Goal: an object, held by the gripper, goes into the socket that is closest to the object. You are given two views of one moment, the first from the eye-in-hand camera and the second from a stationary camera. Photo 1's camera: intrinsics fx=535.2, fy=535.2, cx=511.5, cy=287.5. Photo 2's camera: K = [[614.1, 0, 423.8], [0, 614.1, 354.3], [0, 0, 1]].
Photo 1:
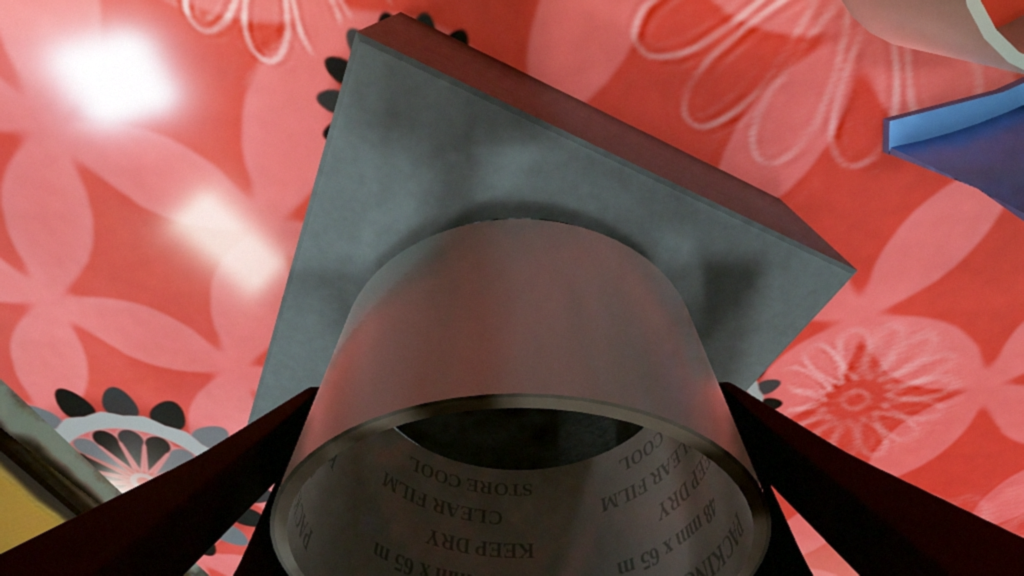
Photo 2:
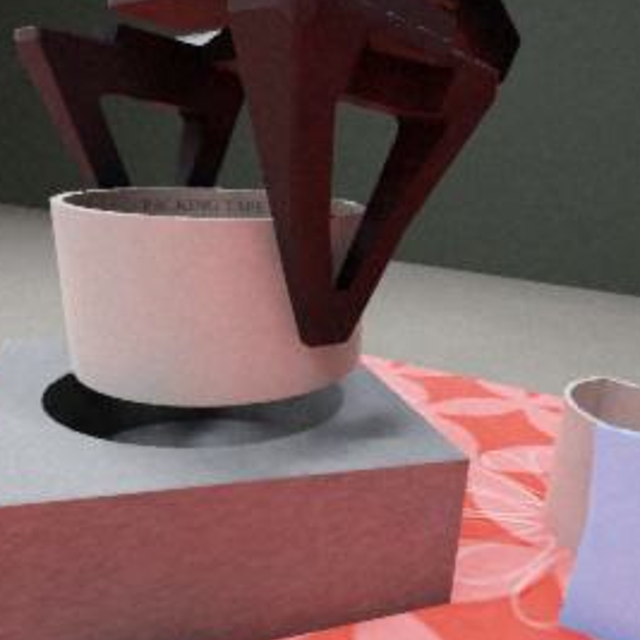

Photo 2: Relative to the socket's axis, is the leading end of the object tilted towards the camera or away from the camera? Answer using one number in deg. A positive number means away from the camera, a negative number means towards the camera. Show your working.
If it were straight, the object would be seen about 74° from end-on
It's seen about 71° from end-on
Its tail end leans 74 - 71 = 3° towards the camera, so its leading end points away from the camera
=> 3
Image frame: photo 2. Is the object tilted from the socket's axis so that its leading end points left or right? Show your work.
Leading end at (226, 351)
30 mm back along its center line: (221, 254)
If it were straight, that would be at (228, 253)
The difference has a component of 6.9 px left
At about 3.6 px/mm, that's 6.9 / 3.6 = 1.9 mm
Its tail end leans asin(1.9 / 30) = 4° that way, so its leading end points right
=> Right
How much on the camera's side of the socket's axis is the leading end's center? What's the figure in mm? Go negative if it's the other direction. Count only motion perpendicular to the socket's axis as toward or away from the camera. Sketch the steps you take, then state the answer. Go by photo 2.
Photo 2: leading end at (226, 351), socket at (205, 389)
Photo 1: leading end at (518, 371), socket at (518, 365)
Let g be the gap along the axis, d the offset away from photo 2's camera, and s the offset to the right in photo 2
s ≈ 5.9 mm
In photo 2 it looks 11.5 mm out along the axis: 0.94 g + 0.33 d - 0.01 s = 11.5
In photo 1 it looks -0.1 mm across the axis (right is positive): -0.85 d + 0.53 s = -0.1
Solving: g = 11.0 mm, d = 3.8 mm
=> -3.8
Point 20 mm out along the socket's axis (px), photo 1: (518, 421)
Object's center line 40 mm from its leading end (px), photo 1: (519, 532)
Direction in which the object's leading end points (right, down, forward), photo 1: [0.01, -0.59, 0.81]
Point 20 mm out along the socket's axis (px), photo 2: (206, 325)
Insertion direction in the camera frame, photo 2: [-0.11, 0.96, 0.26]
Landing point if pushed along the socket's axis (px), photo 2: (225, 385)
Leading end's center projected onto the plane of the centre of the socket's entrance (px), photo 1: (518, 343)
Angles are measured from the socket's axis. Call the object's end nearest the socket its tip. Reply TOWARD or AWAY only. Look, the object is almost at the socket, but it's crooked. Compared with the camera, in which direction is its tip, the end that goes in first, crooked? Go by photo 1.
TOWARD
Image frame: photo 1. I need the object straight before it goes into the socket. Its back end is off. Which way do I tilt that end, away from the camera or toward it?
Toward the camera.
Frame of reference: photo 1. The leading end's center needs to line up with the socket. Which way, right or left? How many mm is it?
Right, 0.1 mm
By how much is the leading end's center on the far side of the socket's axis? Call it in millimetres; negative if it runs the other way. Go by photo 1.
-7.0
